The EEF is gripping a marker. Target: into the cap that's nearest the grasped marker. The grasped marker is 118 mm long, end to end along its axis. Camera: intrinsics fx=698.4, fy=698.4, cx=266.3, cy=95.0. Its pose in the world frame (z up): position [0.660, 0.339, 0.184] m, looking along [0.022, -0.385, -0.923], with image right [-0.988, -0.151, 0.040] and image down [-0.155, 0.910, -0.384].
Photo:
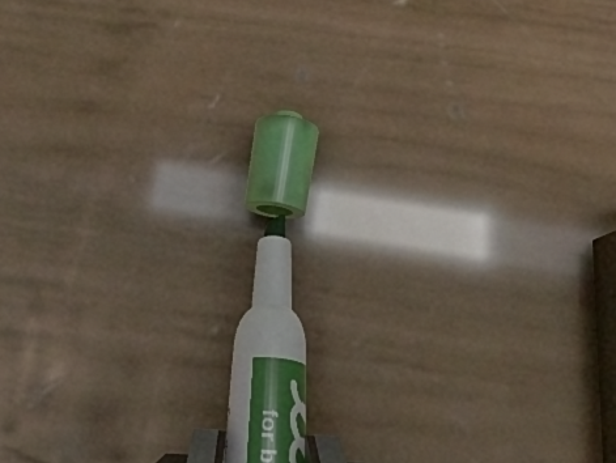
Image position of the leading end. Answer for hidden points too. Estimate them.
(279, 215)
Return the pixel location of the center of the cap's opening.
(274, 210)
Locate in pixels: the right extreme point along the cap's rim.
(293, 213)
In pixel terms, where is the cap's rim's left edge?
(255, 207)
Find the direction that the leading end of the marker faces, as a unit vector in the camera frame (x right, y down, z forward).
[0.05, -0.85, 0.53]
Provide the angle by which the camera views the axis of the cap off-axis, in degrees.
76 deg
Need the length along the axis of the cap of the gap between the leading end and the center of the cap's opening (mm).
2.3 mm
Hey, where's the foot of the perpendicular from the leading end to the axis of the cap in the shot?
(273, 219)
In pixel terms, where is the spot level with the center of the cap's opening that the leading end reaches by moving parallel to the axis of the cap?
(280, 206)
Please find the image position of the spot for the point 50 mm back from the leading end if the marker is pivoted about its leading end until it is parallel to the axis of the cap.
(245, 438)
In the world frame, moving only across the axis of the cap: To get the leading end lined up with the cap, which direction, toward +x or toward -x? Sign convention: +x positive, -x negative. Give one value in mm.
+1.2
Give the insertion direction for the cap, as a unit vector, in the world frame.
[0.00, -1.00, -0.01]
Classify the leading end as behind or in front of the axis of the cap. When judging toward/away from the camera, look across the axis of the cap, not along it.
In front
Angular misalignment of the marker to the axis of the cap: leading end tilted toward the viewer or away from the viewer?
Away
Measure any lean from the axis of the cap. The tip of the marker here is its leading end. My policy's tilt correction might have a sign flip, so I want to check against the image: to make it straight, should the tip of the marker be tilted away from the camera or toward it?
The tip should be tilted toward the camera.
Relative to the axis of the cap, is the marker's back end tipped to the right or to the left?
Right
